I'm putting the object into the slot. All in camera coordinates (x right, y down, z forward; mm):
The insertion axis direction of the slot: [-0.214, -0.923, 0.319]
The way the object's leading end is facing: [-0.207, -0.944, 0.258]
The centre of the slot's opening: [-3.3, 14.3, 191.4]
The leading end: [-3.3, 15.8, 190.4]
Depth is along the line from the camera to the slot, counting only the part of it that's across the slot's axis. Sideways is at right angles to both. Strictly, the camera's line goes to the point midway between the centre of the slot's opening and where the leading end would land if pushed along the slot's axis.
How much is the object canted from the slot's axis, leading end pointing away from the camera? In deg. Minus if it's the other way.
-4
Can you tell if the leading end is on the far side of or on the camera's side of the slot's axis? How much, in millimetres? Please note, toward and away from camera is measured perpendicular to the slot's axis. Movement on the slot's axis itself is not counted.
camera's side, 0.5 mm
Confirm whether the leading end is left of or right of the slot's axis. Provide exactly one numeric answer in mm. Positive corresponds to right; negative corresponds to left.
-0.4
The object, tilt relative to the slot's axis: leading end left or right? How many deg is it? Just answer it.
right, 1 deg
